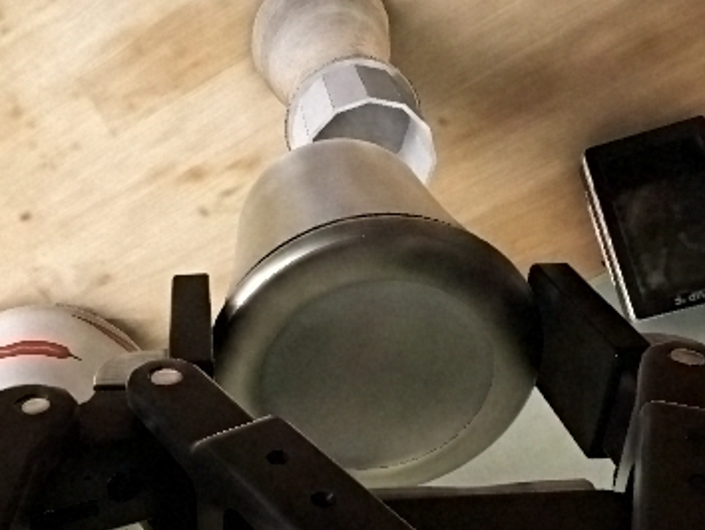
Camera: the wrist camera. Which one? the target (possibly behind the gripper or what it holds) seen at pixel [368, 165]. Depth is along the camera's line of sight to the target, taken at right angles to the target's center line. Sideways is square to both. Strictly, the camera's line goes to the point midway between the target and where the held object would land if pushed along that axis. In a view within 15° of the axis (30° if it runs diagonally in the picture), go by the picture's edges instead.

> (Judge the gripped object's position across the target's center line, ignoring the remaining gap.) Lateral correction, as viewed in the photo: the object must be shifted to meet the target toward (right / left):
Right
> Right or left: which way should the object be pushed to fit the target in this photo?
It should be pushed to the right.
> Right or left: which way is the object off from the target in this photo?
It's off to the left.
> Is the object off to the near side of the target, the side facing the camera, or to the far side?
near
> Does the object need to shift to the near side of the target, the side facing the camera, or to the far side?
far
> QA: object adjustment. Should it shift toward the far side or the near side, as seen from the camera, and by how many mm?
Far side, 11.8 mm
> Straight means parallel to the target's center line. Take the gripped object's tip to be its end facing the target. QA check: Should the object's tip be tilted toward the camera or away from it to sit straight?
The tip should be tilted 3° away from the camera.
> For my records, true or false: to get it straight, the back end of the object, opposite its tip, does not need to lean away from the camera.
True
